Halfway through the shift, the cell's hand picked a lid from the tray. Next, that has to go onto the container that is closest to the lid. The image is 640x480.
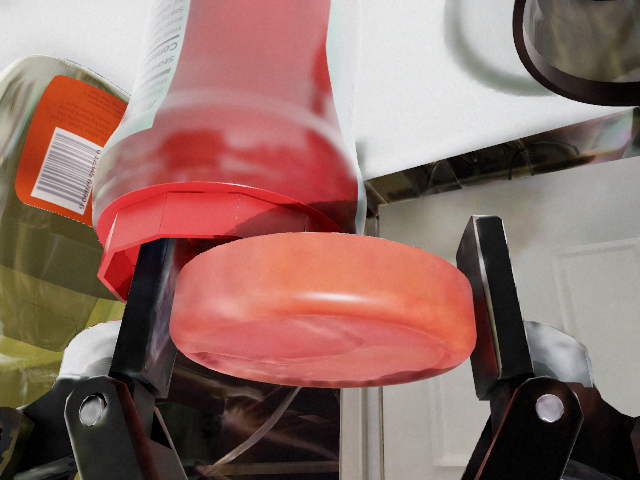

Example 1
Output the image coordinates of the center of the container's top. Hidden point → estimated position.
(223, 292)
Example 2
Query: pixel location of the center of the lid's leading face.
(323, 298)
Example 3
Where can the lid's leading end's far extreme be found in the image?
(310, 340)
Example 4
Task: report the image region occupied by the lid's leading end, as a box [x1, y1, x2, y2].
[177, 229, 471, 341]
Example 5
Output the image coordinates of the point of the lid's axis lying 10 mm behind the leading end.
(322, 341)
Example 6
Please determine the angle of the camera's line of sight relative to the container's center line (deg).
68
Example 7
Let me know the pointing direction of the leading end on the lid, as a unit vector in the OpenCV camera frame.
[0.04, -0.88, 0.46]
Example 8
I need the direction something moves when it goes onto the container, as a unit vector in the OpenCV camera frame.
[0.04, -0.88, 0.48]
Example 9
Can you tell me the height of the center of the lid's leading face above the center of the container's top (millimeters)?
4.0
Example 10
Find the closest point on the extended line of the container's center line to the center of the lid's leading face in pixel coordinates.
(220, 308)
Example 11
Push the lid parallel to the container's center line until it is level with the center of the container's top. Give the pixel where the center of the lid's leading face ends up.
(324, 282)
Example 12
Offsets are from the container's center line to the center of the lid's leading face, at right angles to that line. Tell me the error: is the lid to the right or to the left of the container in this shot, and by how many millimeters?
To the right, 23.7 millimeters
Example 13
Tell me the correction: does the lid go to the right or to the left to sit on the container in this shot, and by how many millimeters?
To the left, 23.7 millimeters
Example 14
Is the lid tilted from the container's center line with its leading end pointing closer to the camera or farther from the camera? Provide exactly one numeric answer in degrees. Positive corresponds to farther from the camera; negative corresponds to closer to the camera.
-1
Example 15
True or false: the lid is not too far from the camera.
True
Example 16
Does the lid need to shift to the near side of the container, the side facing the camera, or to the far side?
far
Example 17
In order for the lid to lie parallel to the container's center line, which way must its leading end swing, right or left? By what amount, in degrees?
0°
